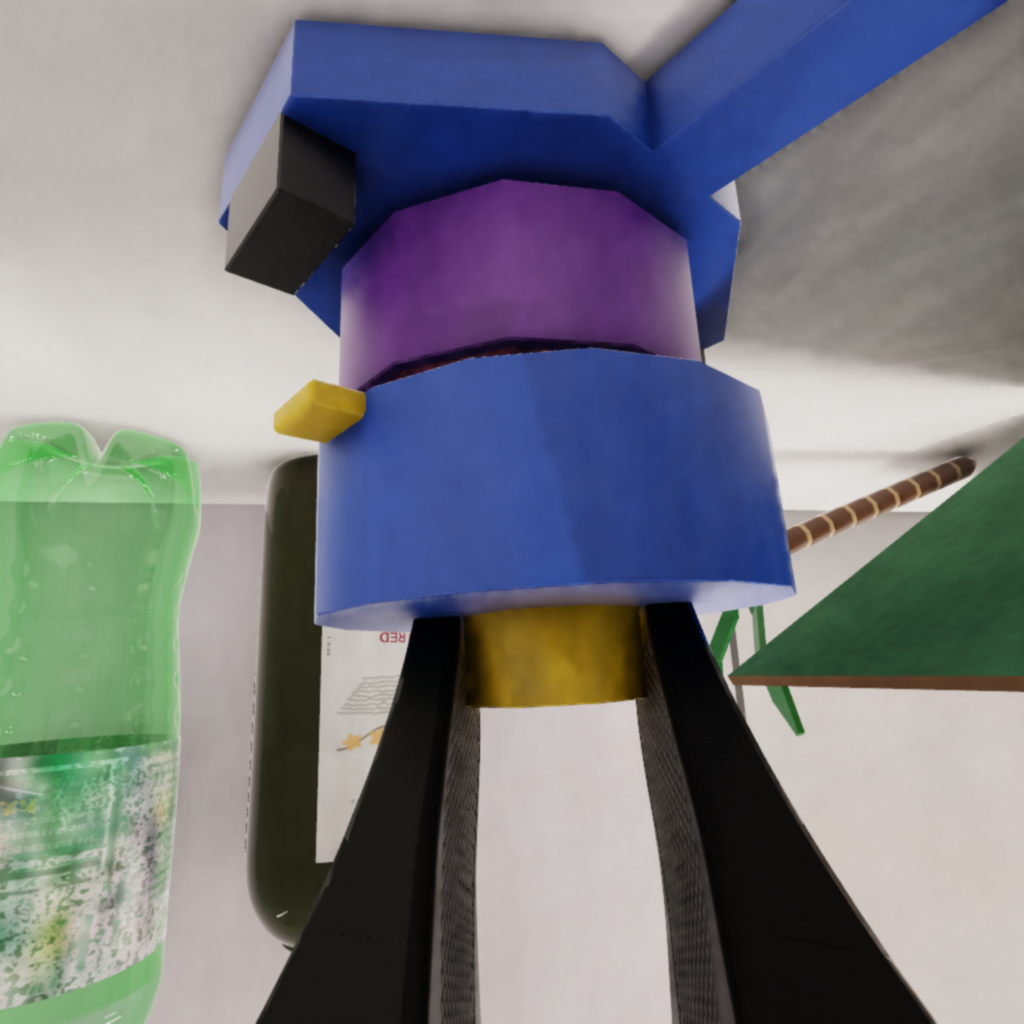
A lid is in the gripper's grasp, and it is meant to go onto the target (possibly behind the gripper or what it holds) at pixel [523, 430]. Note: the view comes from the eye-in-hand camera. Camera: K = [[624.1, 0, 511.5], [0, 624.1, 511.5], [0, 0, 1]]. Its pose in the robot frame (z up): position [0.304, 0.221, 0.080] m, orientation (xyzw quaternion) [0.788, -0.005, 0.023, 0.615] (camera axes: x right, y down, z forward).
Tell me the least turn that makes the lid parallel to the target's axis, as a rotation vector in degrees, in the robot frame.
[0, -1, 0]
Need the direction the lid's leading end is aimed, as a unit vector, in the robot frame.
[-0.01, 0.00, -1.00]
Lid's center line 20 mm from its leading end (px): (547, 573)
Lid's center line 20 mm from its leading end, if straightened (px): (546, 573)
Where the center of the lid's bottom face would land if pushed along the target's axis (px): (538, 423)
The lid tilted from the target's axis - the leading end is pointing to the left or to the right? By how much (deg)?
Left, 1°
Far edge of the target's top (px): (528, 482)
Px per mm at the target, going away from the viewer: 2.1
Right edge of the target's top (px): (706, 420)
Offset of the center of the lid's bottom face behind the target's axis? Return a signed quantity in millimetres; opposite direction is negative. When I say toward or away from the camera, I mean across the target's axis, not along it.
-3
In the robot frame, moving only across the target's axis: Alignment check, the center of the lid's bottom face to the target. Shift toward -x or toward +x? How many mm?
-x, 2 mm
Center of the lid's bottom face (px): (539, 454)
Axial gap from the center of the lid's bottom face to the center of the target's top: 6 mm
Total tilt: 1°
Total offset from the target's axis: 4 mm
